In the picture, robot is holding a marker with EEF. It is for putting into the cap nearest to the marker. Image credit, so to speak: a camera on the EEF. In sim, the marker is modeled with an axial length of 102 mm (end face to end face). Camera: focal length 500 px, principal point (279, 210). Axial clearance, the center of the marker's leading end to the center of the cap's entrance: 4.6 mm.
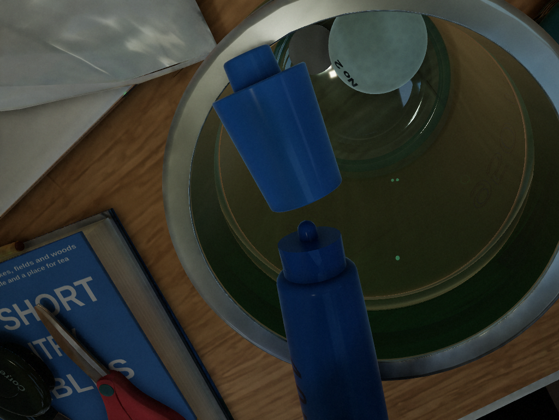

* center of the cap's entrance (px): (306, 194)
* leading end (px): (305, 220)
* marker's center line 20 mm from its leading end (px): (324, 313)
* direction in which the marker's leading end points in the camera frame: [-0.21, -0.93, -0.29]
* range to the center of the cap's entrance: 9.3 cm
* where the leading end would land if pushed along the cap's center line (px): (295, 199)
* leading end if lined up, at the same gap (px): (316, 216)
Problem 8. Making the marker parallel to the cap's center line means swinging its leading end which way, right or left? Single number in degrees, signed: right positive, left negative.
-11
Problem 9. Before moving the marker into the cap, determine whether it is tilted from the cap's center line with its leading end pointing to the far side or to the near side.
near side
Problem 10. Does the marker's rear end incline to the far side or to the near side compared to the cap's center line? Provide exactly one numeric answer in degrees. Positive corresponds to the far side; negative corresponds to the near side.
2
